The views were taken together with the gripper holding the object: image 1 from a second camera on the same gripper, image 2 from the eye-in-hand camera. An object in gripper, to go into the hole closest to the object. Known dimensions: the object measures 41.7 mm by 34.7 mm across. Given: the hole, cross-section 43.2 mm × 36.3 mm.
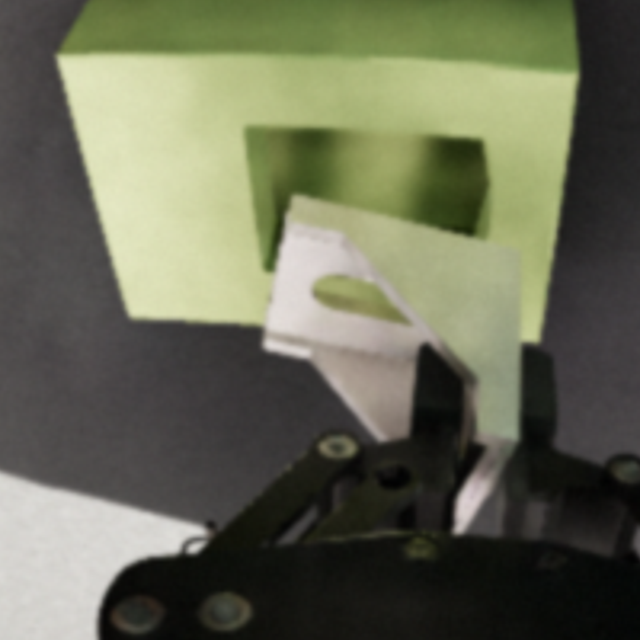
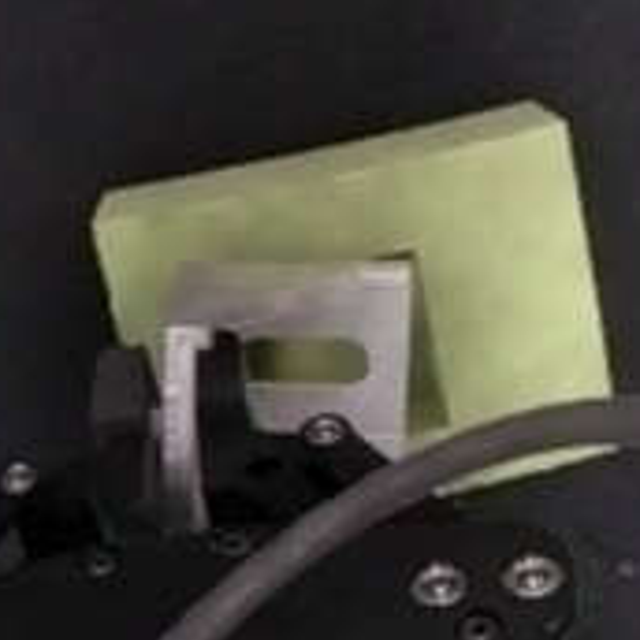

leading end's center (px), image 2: [287, 352]
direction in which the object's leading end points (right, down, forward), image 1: [0.10, -0.80, 0.59]
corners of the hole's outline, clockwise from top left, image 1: [242, 125], [497, 137], [484, 286], [262, 272]
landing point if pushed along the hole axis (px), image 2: [284, 333]
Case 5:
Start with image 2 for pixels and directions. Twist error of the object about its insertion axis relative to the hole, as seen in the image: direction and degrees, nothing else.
clockwise 13°
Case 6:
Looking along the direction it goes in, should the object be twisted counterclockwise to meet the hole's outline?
Yes.
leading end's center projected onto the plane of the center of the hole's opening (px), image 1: [395, 240]
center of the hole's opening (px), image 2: [317, 365]
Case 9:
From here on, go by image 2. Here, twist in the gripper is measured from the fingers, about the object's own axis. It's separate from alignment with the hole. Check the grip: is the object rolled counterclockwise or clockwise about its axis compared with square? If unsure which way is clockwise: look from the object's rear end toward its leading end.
clockwise
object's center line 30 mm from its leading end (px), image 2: [296, 415]
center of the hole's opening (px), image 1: [370, 209]
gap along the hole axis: 9.6 mm
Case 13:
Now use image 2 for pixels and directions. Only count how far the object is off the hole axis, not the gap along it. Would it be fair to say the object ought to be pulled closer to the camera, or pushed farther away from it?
pushed
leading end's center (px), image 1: [390, 277]
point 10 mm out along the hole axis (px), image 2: [321, 385]
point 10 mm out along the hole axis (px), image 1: [364, 247]
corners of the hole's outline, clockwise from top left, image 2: [178, 298], [415, 248], [451, 425], [222, 474]
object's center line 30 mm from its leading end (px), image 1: [373, 415]
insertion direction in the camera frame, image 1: [0.10, -0.79, 0.61]
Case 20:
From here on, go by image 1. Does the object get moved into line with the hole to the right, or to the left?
left
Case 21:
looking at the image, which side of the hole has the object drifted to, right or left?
right
